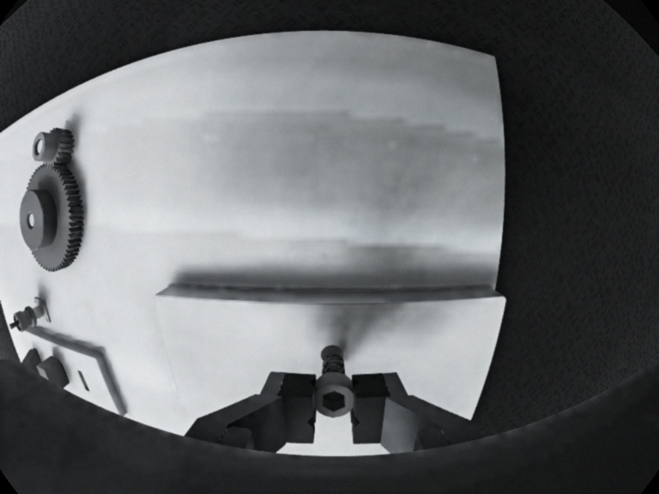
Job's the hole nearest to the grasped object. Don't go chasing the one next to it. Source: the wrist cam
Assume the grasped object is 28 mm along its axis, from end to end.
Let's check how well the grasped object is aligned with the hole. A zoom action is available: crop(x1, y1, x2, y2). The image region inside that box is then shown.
crop(280, 330, 380, 430)
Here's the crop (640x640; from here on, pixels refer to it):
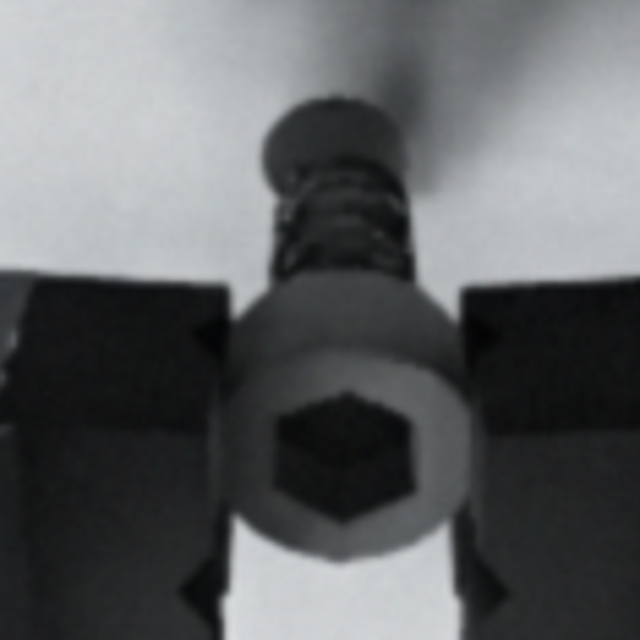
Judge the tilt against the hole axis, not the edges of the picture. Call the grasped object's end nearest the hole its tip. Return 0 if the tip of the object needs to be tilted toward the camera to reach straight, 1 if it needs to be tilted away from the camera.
0
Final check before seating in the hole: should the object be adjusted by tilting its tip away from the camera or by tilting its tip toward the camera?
It should be adjusted by tilting its tip 9° toward the camera.
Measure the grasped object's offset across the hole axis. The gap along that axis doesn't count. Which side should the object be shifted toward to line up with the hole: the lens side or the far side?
the lens side
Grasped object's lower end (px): [342, 210]
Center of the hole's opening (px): [335, 159]
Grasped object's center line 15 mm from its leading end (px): [343, 326]
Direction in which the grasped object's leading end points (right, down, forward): [0.01, -0.02, 1.00]
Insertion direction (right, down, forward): [-0.01, -0.18, 0.98]
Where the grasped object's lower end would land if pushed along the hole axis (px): [341, 189]
